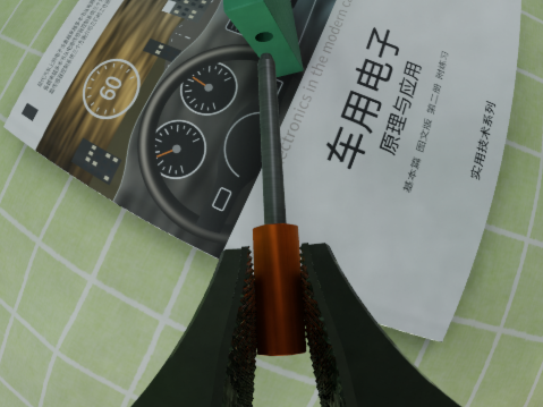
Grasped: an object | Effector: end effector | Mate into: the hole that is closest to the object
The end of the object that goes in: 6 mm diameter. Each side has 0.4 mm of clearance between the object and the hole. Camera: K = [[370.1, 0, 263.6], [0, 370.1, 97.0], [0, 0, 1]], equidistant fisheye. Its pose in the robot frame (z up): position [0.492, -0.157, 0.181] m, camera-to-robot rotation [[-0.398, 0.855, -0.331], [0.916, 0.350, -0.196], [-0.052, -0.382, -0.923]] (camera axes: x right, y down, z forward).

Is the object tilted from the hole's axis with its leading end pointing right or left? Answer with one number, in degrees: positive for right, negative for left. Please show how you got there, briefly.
Leading end at (266, 56)
50 mm back along its center line: (273, 194)
If it were straight, that would be at (284, 200)
The difference has a component of 9.6 px left
At about 3.43 px/mm, that's 9.6 / 3.43 = 2.8 mm
Its back end leans asin(2.8 / 50) = 3° that way, so its leading end points right
So: 3
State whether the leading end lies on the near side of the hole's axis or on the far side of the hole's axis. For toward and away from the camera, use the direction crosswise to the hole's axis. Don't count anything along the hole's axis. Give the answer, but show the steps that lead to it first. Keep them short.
Leading end at (266, 56), hole at (264, 37)
Gap along the axis ≈ 9.1 mm
Pushed straight in, it lands at (263, 34)
Its miss has a component of 2.5 px to the near side
Scale that way ≈ 1.46 px/mm
Offset = 2.5 / 1.46 = 1.7 mm
So: Near side
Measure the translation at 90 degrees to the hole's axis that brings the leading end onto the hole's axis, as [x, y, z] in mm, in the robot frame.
[-0.1, 0.2, -1.7]
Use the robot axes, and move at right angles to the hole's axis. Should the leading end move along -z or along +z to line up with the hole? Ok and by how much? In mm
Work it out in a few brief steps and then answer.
Move right ≈ 0.2 mm, along [-0.50, 0.87, 0.02]
Move to the far side ≈ 1.7 mm, along [-0.01, 0.01, -1.00]
z: 0.2 × 0.02 + 1.7 × -1.0 = -1.7 mm
So: -z, 1.7 mm
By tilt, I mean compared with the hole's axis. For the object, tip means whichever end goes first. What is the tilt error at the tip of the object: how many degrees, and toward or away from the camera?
11° away from the camera
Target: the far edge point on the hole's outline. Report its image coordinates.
(264, 41)
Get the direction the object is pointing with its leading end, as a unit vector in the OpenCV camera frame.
[-0.04, -0.83, 0.56]
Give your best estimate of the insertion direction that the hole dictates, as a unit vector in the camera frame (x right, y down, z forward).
[-0.11, -0.92, 0.39]
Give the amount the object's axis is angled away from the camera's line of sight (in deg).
50°
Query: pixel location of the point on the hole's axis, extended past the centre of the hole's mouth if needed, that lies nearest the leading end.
(267, 58)
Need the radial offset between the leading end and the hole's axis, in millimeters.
1.7 mm
